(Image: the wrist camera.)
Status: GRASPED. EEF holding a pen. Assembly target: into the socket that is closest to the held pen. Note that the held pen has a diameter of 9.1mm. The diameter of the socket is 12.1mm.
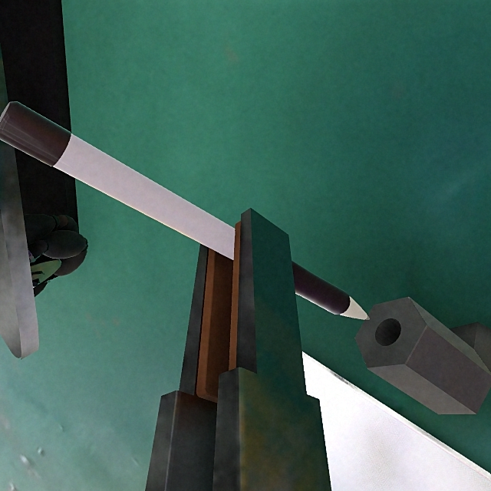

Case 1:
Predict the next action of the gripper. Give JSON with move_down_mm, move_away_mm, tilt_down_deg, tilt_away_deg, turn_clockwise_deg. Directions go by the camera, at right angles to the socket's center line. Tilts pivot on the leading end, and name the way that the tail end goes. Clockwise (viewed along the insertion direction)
{"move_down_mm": -0.1, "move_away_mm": 0.2, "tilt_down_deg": -4, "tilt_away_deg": 13, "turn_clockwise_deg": 0}
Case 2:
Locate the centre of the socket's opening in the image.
(387, 331)
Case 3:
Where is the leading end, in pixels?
(369, 318)
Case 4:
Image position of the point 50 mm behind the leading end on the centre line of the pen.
(288, 274)
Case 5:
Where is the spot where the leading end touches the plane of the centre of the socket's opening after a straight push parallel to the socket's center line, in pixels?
(387, 332)
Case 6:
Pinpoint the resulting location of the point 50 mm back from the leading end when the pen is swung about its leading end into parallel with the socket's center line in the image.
(278, 253)
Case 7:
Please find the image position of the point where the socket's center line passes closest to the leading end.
(369, 318)
